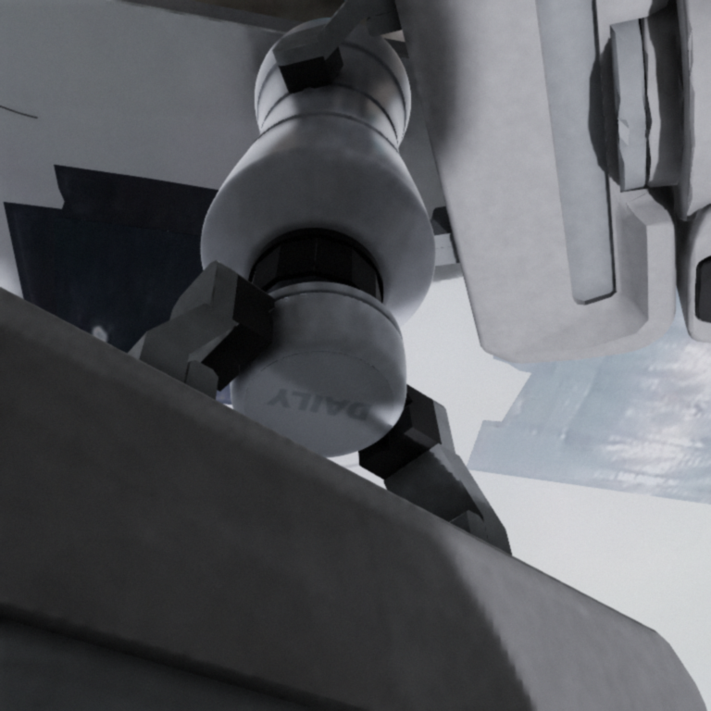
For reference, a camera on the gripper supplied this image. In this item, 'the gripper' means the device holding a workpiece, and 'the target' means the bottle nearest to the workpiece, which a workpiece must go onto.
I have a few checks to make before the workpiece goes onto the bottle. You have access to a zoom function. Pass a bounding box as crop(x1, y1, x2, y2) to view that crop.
crop(150, 150, 460, 460)
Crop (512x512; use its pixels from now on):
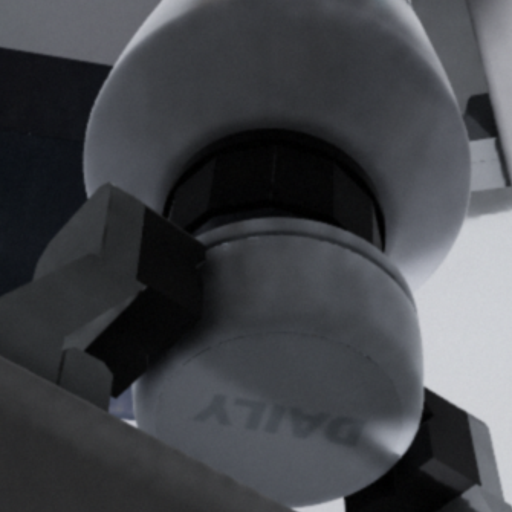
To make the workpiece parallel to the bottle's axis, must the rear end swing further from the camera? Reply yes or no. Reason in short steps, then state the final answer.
Leading end at [277, 329]
10 mm back along its center line: [278, 377]
If it were straight, that would be at [274, 375]
The difference has a component of 2.1 px further from the camera
At about 5.47 px/mm, that's 2.1 / 5.47 = 0.4 mm
Its rear end leans asin(0.4 / 10) = 2° that way, so its leading end points nearer to the camera
Answer: No
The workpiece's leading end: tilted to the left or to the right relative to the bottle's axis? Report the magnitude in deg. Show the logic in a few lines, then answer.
Leading end at [277, 329]
10 mm back along its center line: [278, 377]
If it were straight, that would be at [274, 375]
The difference has a component of 5.0 px to the right
At about 7.31 px/mm, that's 5.0 / 7.31 = 0.7 mm
Its rear end leans asin(0.7 / 10) = 4° that way, so its leading end points to the left
Answer: 4° left
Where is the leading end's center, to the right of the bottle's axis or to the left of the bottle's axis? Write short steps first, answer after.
Leading end at [277, 329], bottle at [268, 297]
Gap along the axis ≈ 7.1 mm
Pushed straight on, it lands at [280, 299]
Its miss has a component of 12.2 px to the right
Scale that way ≈ 6.74 px/mm
Offset = 12.2 / 6.74 = 1.8 mm
Answer: Right
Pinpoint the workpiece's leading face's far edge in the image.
[268, 426]
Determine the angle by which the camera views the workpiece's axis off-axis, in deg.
41
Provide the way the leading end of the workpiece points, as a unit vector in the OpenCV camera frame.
[-0.05, -0.67, 0.74]
